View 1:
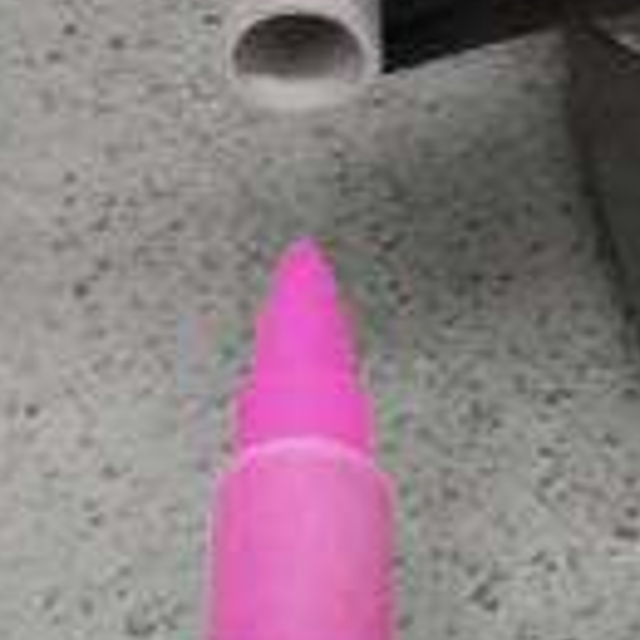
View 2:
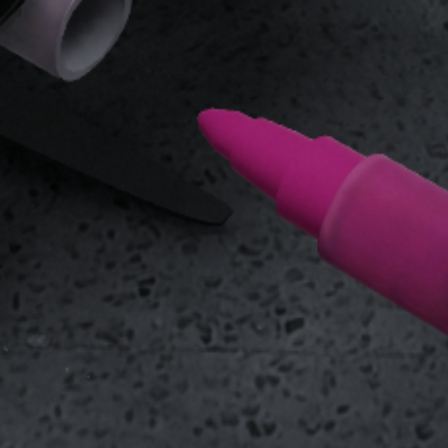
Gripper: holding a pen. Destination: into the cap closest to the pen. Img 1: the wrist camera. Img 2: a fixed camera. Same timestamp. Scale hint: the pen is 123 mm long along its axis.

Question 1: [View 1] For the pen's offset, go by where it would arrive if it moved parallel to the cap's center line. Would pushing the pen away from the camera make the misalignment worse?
Yes

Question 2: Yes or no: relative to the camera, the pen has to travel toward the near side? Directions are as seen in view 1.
Yes
